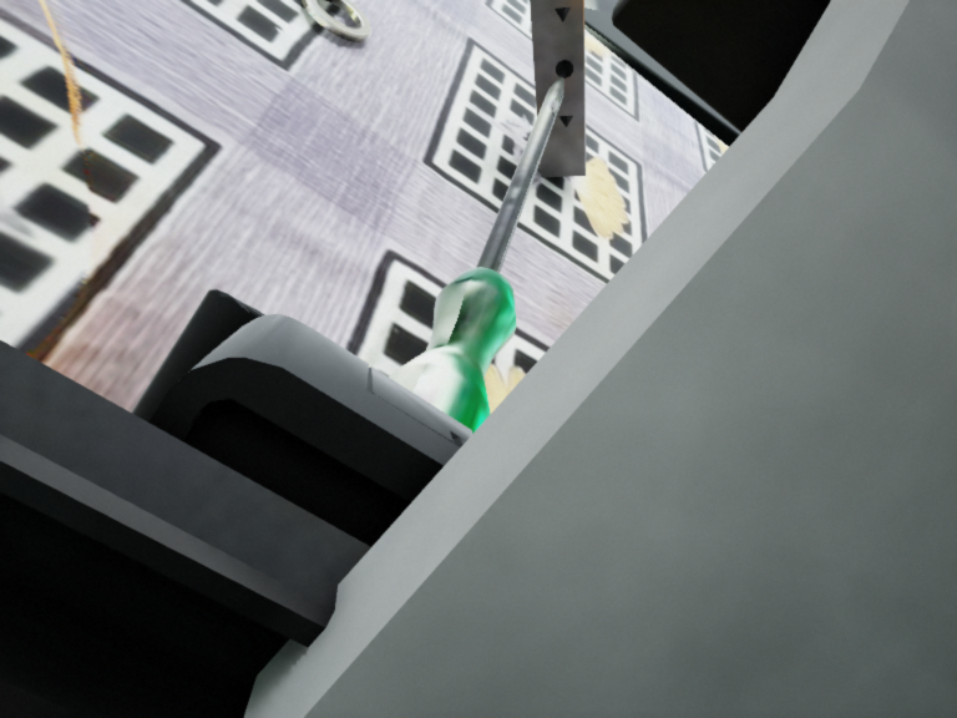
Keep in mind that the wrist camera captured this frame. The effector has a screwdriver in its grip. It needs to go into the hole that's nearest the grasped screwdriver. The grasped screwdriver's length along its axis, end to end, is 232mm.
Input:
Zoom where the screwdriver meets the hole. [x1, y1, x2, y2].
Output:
[500, 20, 630, 150]
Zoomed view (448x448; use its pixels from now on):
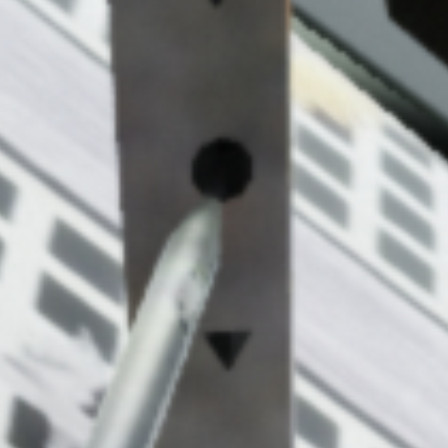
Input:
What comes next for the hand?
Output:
Tilt the screwdriver's tail end 6.6 degrees right, pivoting on its leading end. Move the screwdriver 1.0 mm right and 2.7 mm closer to the camera. Then slide it straight in.
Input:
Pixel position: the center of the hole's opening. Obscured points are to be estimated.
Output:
(222, 170)
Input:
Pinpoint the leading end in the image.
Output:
(210, 207)
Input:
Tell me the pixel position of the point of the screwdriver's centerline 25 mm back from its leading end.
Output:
(175, 288)
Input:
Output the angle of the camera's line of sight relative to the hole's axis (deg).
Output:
20.6
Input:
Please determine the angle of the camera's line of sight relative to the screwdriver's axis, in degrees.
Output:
20.8
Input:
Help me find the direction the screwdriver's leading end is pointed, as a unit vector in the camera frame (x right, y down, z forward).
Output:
[0.24, -0.65, 0.72]
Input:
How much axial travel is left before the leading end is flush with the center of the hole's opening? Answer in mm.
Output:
4.3 mm
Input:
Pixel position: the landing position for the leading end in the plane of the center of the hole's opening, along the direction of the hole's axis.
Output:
(211, 193)
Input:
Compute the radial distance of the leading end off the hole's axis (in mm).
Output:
2.9
